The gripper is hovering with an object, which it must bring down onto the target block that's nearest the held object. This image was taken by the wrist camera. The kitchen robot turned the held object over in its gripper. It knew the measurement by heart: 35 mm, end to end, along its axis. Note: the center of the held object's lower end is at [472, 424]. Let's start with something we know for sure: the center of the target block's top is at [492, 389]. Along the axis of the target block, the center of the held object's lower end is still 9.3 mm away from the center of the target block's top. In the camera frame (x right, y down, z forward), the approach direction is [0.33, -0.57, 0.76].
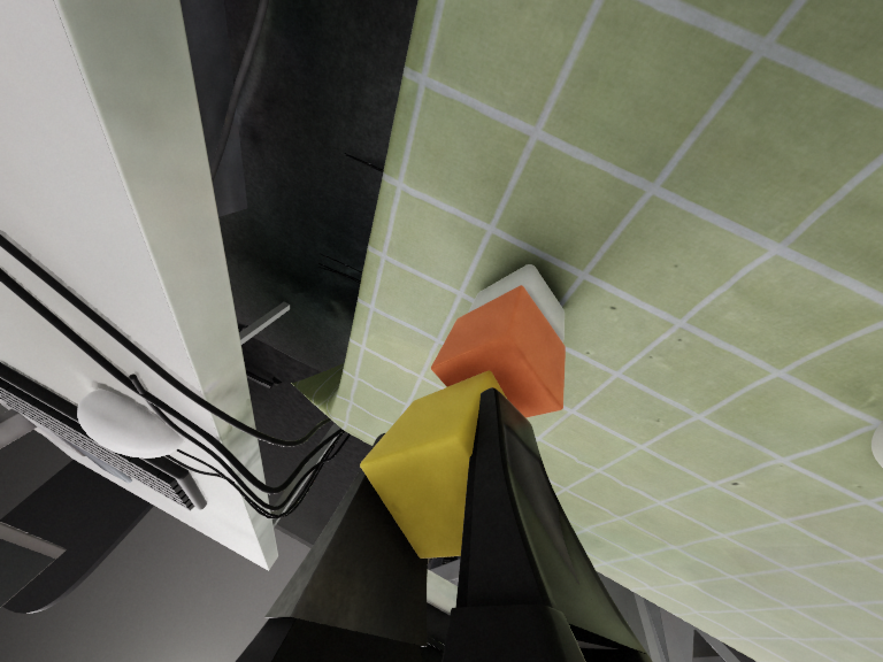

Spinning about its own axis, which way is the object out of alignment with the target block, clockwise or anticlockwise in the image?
It's out clockwise.

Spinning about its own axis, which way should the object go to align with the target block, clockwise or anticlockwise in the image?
It should go anticlockwise.
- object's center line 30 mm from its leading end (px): [443, 490]

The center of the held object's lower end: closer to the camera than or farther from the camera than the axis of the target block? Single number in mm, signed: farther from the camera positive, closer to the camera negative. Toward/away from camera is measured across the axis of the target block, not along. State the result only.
11

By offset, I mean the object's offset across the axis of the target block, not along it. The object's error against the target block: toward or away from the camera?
Away
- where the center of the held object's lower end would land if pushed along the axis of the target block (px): [478, 405]
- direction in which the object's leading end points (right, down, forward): [0.36, -0.30, 0.88]

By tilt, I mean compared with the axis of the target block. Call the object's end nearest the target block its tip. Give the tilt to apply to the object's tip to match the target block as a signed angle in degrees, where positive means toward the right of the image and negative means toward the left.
-4°

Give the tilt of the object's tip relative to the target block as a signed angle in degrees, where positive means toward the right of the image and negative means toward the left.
+4°
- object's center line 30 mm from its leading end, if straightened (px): [446, 510]
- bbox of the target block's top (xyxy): [428, 334, 564, 429]

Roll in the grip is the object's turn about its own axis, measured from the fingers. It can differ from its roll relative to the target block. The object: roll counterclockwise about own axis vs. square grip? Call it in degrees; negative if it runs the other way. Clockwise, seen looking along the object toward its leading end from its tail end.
-3
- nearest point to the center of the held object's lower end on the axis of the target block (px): [487, 408]

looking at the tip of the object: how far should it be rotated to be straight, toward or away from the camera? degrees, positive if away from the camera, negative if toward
-16°

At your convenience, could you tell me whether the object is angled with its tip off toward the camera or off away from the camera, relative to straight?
Away
